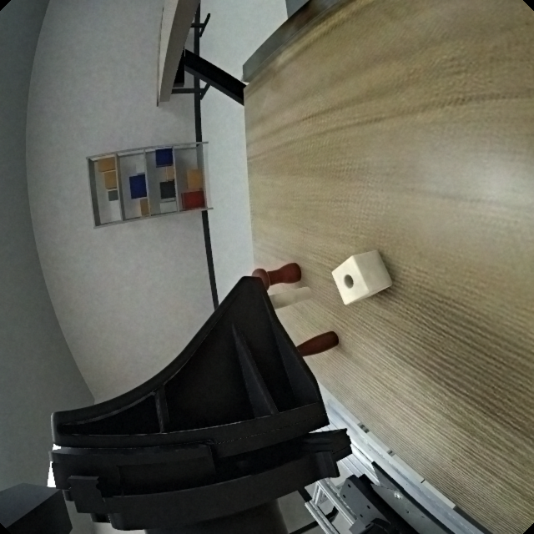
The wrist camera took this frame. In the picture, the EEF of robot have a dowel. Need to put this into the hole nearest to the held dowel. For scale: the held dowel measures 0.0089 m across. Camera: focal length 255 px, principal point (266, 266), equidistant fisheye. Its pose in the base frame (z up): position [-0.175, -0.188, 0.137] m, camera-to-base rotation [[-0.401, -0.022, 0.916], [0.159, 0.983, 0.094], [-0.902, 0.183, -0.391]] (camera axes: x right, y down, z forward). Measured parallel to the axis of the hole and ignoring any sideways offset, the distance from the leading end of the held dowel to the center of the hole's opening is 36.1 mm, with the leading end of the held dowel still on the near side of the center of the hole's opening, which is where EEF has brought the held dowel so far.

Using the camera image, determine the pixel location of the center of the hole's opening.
(348, 281)
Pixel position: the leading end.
(307, 293)
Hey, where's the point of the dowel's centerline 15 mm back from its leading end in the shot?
(290, 297)
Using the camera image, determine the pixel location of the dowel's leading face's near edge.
(312, 291)
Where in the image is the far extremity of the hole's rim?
(343, 282)
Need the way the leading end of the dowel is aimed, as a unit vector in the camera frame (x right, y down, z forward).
[0.79, -0.12, 0.60]
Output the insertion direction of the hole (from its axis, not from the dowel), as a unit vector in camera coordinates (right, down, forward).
[0.90, -0.18, 0.39]
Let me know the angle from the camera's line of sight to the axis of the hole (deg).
50
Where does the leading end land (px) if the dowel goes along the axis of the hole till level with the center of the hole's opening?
(348, 281)
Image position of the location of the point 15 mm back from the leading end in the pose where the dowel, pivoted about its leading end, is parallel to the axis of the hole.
(287, 298)
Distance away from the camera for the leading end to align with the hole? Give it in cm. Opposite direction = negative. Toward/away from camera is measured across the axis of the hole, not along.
0.0
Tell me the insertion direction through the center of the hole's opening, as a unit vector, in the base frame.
[0.00, 0.00, -1.00]
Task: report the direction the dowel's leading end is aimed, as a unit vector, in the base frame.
[0.24, 0.07, -0.97]
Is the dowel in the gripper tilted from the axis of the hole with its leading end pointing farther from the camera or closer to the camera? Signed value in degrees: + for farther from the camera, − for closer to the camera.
14
